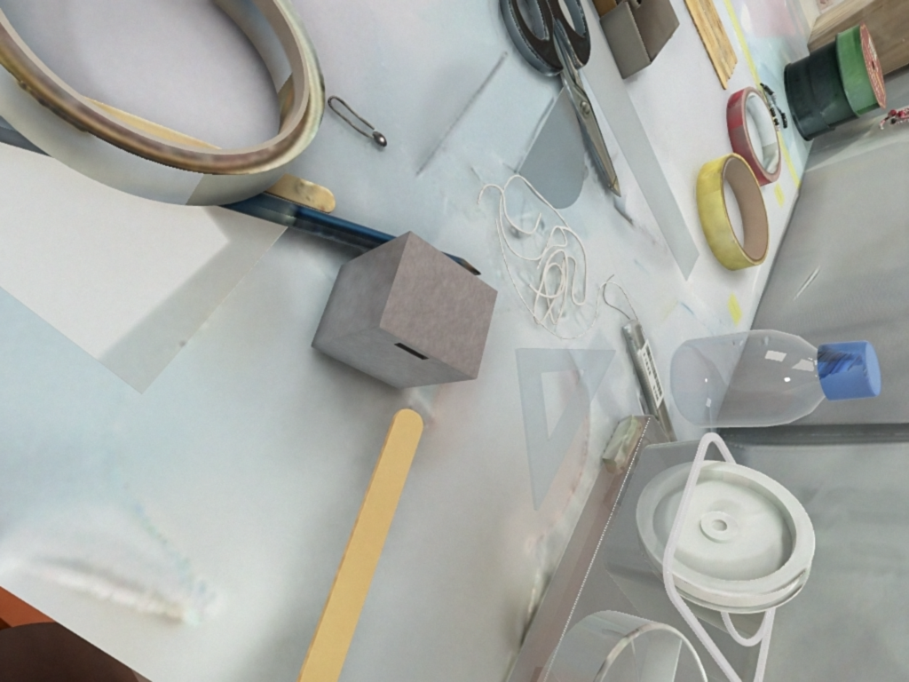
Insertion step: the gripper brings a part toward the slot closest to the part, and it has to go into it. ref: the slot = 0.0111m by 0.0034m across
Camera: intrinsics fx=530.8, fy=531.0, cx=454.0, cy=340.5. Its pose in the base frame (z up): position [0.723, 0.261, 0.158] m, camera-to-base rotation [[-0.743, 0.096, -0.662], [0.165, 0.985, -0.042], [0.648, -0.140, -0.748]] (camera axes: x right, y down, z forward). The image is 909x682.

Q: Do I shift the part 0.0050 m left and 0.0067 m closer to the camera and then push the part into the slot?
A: Not yet. Tilt the part's back end 4 degrees right, pivoting on its leading end. Roll it 3 degrees clockwise, as seen from its back end. Then make that move, and push it straight in.

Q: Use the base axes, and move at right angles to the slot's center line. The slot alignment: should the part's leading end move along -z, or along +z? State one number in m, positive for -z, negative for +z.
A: -0.0030

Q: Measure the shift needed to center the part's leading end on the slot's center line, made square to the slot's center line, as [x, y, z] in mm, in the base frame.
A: [6.8, -4.0, 3.0]

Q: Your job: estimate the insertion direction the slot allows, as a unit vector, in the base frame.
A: [-0.51, -0.86, 0.00]

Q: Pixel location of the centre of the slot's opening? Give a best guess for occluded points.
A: [411, 351]

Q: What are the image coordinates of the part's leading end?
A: [412, 411]

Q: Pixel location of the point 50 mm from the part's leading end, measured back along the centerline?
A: [347, 595]

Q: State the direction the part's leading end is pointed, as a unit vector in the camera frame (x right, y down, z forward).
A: [0.29, -0.87, 0.40]

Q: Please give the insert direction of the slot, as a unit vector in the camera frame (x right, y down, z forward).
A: [0.24, -0.90, 0.37]

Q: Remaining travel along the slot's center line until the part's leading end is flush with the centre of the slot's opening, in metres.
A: 0.0150 m

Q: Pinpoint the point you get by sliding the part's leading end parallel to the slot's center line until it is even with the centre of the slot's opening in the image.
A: [426, 363]
